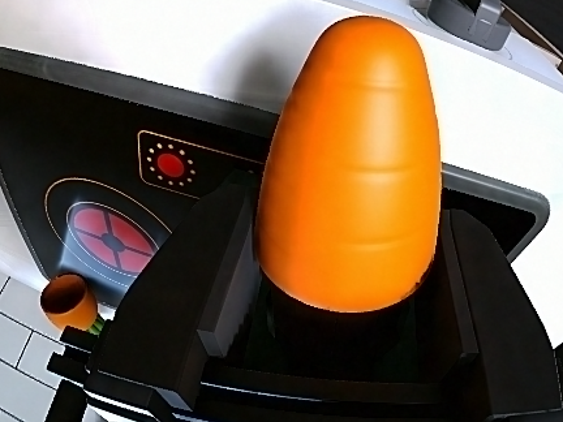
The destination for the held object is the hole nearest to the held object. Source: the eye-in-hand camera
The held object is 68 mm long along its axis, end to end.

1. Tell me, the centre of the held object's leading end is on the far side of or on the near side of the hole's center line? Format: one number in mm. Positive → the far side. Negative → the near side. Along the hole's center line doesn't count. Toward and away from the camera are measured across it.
-2.5

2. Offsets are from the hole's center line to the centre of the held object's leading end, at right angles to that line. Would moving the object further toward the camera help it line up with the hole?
No

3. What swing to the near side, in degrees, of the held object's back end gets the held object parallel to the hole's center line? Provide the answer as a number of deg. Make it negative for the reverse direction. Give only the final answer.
7

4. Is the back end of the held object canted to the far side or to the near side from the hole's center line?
Far side

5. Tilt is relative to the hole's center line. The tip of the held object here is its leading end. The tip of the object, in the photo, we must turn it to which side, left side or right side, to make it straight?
right

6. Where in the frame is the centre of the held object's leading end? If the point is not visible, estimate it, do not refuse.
(335, 304)

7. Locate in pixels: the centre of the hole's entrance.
(337, 303)

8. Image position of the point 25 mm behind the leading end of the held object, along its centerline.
(346, 230)

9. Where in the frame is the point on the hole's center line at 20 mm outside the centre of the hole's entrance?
(338, 257)

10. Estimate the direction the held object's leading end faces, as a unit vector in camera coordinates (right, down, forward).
[-0.10, 0.84, 0.53]

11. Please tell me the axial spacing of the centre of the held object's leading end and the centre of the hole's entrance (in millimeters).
3.7

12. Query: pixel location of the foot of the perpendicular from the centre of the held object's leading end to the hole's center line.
(337, 296)

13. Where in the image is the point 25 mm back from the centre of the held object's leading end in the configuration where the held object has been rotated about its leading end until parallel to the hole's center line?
(337, 240)

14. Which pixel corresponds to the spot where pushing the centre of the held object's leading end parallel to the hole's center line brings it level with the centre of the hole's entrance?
(335, 311)

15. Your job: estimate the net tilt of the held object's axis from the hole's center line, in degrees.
8
